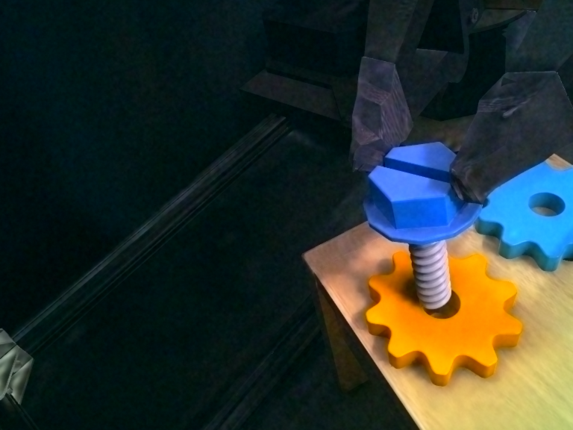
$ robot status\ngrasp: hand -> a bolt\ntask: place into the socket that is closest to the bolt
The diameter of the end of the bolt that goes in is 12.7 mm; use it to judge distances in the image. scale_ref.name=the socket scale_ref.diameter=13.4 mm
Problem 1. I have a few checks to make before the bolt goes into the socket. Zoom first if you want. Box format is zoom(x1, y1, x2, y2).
zoom(360, 210, 500, 350)
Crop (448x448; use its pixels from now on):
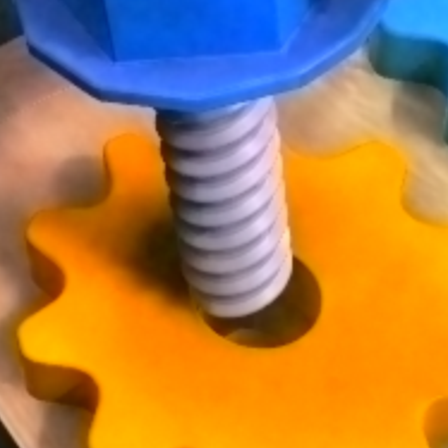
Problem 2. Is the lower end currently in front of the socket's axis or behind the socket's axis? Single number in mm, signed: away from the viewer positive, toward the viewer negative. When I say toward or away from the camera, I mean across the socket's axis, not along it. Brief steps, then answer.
Lower end at (235, 282), socket at (256, 294)
Gap along the axis ≈ 1.0 mm
Pushed straight in, it lands at (235, 287)
Its miss has a component of 5.0 px away from the viewer
Scale that way ≈ 7.58 px/mm
Offset = 5.0 / 7.58 = 0.7 mm
Final answer: 0.7
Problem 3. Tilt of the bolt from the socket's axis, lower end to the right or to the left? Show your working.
Lower end at (235, 282)
30 mm back along its center line: (209, 103)
If it were straight, that would be at (244, 115)
The difference has a component of 35.7 px to the left
At about 10.61 px/mm, that's 35.7 / 10.61 = 3.4 mm
Its tail end leans asin(3.4 / 30) = 7° that way, so its lower end points to the right
Final answer: Right
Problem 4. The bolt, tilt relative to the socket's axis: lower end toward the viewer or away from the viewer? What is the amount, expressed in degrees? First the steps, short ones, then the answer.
If it were straight, the bolt would be seen about 33° from end-on
It's seen about 36° from end-on
Its tail end leans 36 - 33 = 3° away from the viewer, so its lower end points toward the viewer
Final answer: Toward, 3°
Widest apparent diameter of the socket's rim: 127 px
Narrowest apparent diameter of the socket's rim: 102 px
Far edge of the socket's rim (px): (259, 244)
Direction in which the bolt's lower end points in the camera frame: [0.29, 0.71, 0.64]
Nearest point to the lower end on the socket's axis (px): (256, 289)
